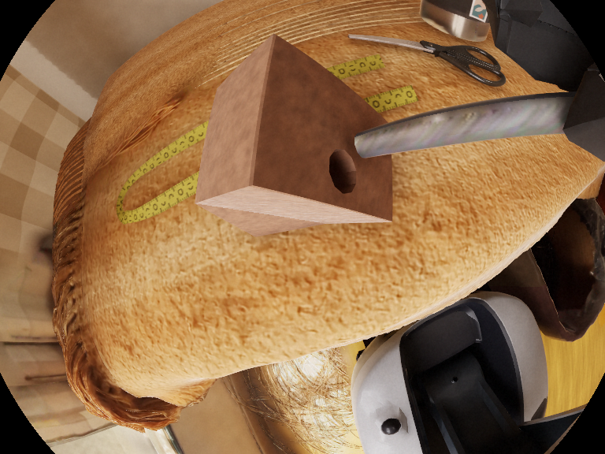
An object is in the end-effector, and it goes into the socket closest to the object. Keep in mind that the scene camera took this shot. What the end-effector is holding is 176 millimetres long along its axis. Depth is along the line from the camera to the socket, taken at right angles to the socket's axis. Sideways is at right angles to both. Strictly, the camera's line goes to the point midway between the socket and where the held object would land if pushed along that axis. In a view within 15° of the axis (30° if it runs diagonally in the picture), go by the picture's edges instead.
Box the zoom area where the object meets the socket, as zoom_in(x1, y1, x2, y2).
zoom_in(280, 60, 440, 220)
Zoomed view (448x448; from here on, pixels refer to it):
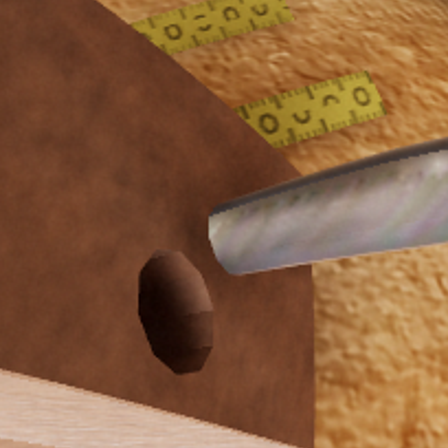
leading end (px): (228, 240)
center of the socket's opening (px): (179, 311)
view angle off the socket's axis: 56°
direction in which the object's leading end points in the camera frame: [-0.69, 0.02, 0.72]
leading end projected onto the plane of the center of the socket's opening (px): (202, 246)

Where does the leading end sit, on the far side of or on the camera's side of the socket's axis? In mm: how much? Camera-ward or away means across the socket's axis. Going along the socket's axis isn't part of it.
far side, 10 mm

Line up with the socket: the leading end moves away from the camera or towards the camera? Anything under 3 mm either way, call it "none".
towards

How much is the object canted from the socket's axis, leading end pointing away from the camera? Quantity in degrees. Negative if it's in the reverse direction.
0
